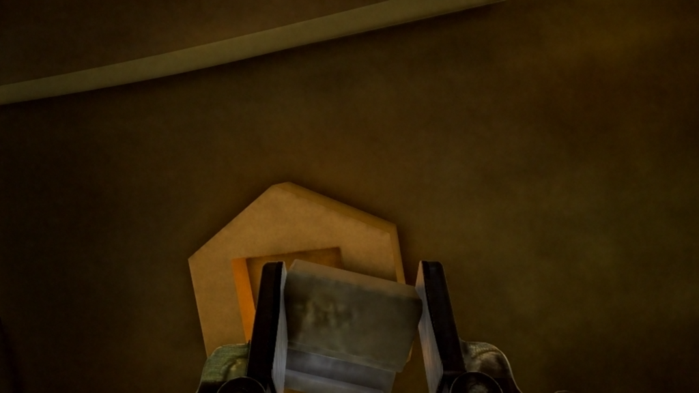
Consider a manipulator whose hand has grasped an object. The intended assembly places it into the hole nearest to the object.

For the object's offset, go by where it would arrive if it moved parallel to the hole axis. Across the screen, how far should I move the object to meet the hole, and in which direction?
21.2 mm to the left

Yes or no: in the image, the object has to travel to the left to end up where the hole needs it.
Yes
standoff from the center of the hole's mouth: 10.4 mm
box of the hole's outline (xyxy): [230, 245, 358, 365]

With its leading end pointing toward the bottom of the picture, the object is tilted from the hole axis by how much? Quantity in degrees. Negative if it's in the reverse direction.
+2

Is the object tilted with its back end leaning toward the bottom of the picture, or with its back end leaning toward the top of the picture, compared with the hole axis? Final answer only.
up

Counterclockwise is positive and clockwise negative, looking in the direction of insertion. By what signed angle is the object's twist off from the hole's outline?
-23°
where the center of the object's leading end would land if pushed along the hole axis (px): [347, 318]

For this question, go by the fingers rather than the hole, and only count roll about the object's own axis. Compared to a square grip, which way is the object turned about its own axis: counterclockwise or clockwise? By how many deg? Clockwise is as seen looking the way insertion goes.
clockwise, 14°

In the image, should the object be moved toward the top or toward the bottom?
Top

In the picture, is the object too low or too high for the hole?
It's too low in the picture.
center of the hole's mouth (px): [293, 307]
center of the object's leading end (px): [341, 329]

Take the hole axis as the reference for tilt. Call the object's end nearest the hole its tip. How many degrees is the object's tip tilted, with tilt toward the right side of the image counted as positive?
-13°

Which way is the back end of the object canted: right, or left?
It's canted right.
